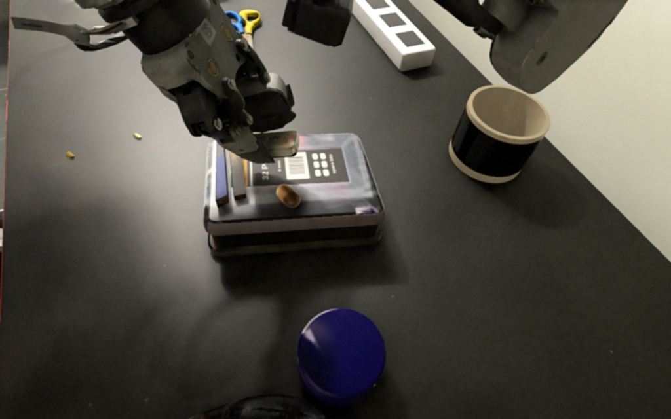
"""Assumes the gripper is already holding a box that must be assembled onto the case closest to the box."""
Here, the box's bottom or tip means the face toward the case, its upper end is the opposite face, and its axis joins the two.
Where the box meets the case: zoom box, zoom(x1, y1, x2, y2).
zoom(0, 0, 400, 400)
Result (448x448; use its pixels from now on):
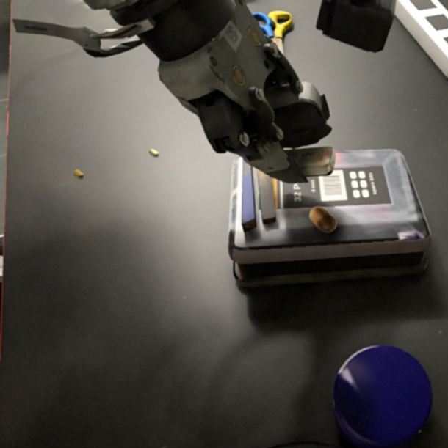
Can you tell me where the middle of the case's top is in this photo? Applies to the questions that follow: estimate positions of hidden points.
(328, 193)
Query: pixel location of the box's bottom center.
(302, 167)
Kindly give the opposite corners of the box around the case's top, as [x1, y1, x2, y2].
[229, 147, 429, 249]
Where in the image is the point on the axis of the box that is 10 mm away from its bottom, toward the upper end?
(299, 158)
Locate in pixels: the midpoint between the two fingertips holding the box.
(302, 165)
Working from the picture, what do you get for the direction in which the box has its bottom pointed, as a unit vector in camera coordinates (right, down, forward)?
[0.17, 0.64, 0.75]
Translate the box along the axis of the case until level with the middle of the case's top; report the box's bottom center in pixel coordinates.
(304, 192)
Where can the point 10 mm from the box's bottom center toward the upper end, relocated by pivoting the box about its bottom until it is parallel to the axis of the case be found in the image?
(302, 159)
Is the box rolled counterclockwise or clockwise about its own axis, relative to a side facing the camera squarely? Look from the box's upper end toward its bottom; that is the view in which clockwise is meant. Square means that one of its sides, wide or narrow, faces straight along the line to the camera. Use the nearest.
clockwise
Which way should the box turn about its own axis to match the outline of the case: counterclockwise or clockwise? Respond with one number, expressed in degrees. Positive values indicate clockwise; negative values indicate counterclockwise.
-13
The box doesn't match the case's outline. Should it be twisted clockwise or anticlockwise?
anticlockwise
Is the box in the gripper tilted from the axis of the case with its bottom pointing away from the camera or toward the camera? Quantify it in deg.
toward, 6°
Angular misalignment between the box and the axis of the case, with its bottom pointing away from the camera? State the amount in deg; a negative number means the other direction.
-6
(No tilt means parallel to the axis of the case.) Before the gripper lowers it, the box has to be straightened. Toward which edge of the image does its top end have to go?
Right
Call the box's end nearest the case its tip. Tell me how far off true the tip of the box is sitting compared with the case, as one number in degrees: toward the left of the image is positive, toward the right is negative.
-14°
